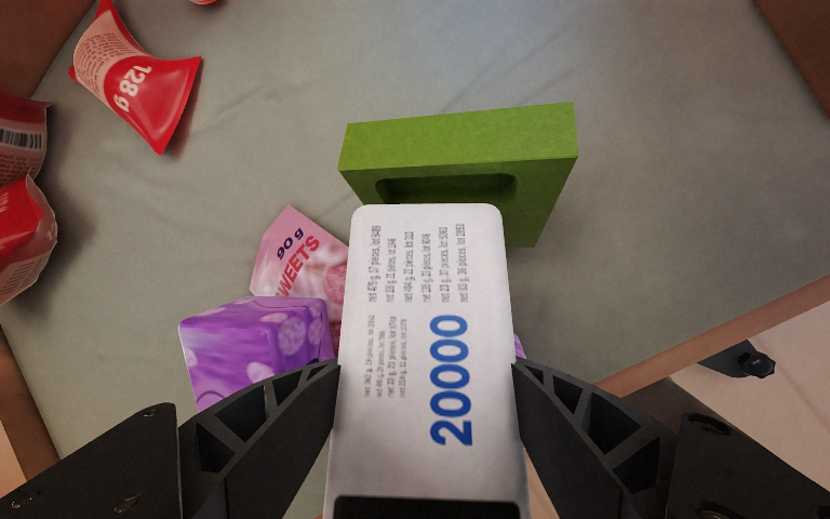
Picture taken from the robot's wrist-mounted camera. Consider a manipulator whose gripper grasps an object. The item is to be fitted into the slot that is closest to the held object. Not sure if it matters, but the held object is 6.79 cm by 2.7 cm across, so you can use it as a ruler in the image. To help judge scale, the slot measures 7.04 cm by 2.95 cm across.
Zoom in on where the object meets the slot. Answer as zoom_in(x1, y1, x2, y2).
zoom_in(190, 0, 680, 490)
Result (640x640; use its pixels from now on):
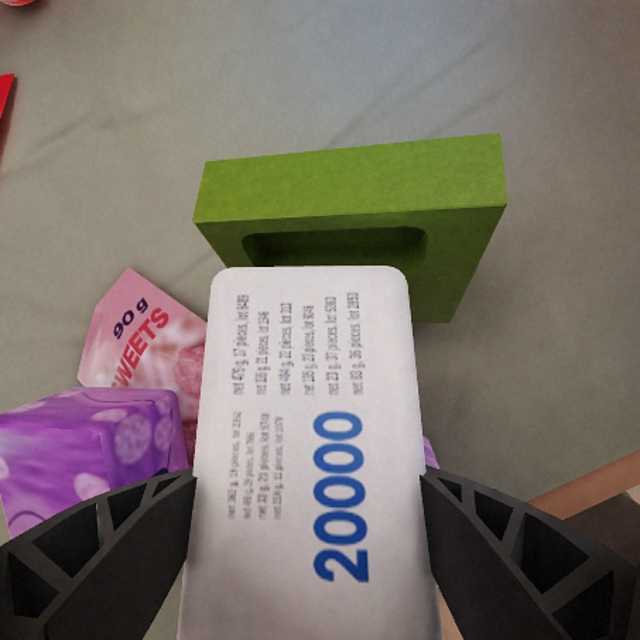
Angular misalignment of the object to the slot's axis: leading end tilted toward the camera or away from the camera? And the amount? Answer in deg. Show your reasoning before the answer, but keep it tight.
If it were straight, the object would be seen about 61° from end-on
It's seen about 61° from end-on
Its back end leans 61 - 61 = 0°
Answer: 0 deg
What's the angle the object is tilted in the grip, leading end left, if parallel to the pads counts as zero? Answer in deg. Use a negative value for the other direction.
0
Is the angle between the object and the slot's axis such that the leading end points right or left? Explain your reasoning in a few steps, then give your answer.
Leading end at (308, 277)
50 mm back along its center line: (308, 414)
If it were straight, that would be at (294, 413)
The difference has a component of 13.8 px right
At about 3.09 px/mm, that's 13.8 / 3.09 = 4.5 mm
Its back end leans asin(4.5 / 50) = 5° that way, so its leading end points left
Answer: left
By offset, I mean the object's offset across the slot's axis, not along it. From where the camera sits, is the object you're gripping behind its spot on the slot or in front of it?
In front
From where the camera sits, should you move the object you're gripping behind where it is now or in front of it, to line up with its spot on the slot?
Behind
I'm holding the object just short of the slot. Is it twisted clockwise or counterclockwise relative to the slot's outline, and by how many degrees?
Clockwise, 10 degrees.
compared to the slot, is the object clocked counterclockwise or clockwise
clockwise
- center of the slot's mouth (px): (331, 253)
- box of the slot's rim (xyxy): [242, 227, 427, 272]
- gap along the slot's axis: 14.2 mm
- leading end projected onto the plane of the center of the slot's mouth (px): (311, 244)
